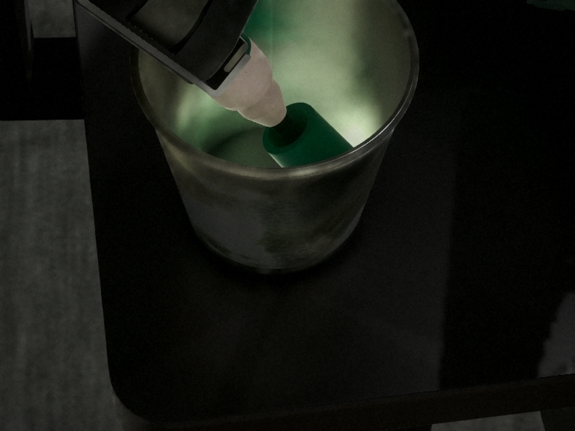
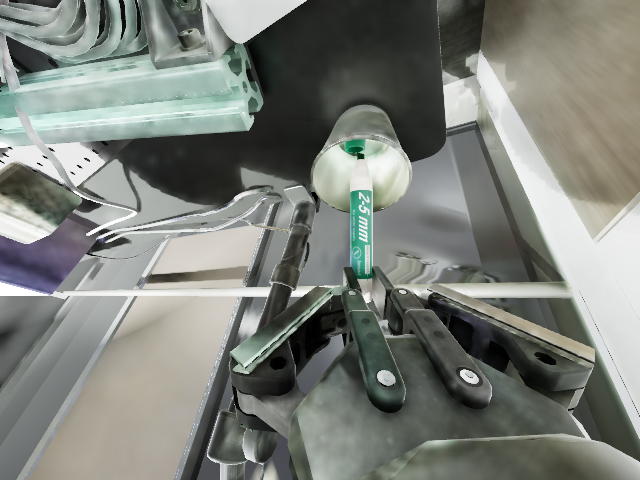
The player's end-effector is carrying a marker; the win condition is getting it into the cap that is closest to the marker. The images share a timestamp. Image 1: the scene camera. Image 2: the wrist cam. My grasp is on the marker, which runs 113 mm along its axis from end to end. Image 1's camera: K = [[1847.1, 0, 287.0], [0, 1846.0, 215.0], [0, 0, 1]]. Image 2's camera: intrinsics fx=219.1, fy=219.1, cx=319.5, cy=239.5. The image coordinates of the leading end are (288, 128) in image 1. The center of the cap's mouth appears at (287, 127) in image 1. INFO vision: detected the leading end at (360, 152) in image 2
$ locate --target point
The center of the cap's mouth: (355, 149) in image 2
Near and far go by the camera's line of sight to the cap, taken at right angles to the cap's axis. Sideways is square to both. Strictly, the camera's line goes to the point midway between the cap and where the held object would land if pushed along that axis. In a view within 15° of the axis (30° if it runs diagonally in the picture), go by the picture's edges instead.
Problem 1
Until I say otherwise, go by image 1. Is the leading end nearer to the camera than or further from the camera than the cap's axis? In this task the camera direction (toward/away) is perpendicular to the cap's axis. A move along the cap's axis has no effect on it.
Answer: nearer

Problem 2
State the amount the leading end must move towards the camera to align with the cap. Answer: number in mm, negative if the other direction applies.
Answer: -5.5

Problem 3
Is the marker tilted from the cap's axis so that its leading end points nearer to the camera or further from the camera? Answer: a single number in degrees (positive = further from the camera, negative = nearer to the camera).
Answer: 2

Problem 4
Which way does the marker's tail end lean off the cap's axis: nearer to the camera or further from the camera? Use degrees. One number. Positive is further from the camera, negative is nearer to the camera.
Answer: -2

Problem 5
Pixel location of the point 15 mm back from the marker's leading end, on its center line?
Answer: (256, 94)

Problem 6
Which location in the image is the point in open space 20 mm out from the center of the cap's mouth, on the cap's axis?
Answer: (244, 82)

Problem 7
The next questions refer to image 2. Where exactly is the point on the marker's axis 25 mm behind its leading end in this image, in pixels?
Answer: (360, 184)

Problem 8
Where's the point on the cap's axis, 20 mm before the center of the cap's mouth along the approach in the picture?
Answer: (354, 175)

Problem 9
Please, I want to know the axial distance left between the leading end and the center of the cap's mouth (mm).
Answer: 4.0 mm

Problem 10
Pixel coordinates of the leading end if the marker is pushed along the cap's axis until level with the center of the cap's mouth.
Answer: (360, 147)

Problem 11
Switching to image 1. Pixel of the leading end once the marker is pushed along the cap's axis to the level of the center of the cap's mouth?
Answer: (297, 137)

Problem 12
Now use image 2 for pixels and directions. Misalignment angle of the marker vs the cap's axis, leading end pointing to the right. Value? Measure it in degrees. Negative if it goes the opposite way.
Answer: -1

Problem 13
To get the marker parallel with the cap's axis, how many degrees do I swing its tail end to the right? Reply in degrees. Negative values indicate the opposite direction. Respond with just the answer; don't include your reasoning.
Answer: -1

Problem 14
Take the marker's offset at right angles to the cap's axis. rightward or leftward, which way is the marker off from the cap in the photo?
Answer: rightward

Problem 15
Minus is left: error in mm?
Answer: 3.8 mm

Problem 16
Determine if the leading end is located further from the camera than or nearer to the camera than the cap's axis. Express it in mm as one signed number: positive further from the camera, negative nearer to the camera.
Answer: -3.9

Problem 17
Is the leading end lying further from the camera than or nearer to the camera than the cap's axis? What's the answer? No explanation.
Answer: nearer
